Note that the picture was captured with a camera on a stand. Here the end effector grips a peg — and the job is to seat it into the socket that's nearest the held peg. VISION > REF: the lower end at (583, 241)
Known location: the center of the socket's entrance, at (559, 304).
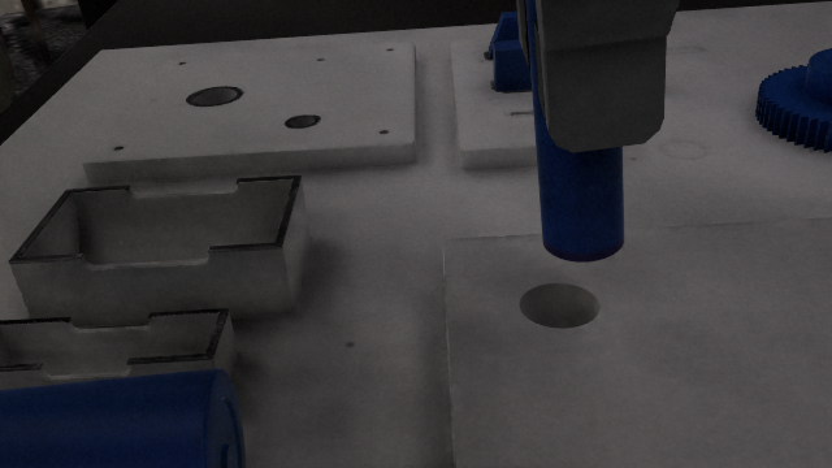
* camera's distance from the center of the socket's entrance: 18.5 cm
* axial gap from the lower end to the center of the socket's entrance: 18.8 mm
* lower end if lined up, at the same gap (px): (561, 228)
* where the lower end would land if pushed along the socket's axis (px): (580, 319)
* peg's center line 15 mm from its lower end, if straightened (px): (585, 173)

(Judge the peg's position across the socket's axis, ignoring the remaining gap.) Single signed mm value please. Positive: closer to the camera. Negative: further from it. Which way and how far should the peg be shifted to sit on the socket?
-5.0

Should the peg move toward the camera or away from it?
away
